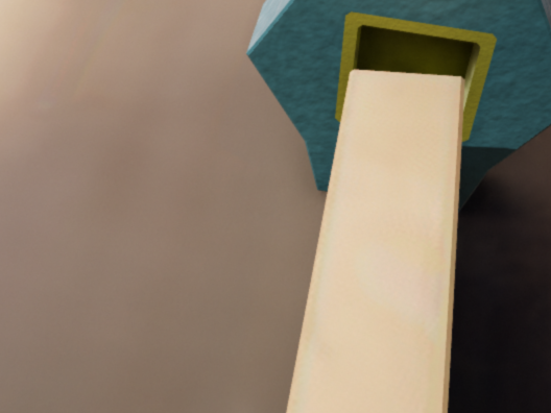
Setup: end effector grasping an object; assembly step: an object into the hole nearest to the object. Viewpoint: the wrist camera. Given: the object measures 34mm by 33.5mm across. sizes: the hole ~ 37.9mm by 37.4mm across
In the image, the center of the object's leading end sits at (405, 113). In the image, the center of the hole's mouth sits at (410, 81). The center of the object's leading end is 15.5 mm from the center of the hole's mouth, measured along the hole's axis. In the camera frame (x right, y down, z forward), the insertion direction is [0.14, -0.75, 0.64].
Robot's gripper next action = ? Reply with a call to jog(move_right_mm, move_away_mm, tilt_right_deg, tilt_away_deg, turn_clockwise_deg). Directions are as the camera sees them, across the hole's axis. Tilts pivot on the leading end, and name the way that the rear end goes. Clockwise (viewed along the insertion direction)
jog(0.2, 0.3, -1, 0, 6)
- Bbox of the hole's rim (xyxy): [347, 24, 481, 132]
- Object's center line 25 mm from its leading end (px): (398, 173)
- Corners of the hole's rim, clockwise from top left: (358, 24), (481, 43), (457, 132), (347, 114)
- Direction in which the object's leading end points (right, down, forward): [0.13, -0.76, 0.64]
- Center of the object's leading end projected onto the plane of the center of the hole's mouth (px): (410, 80)
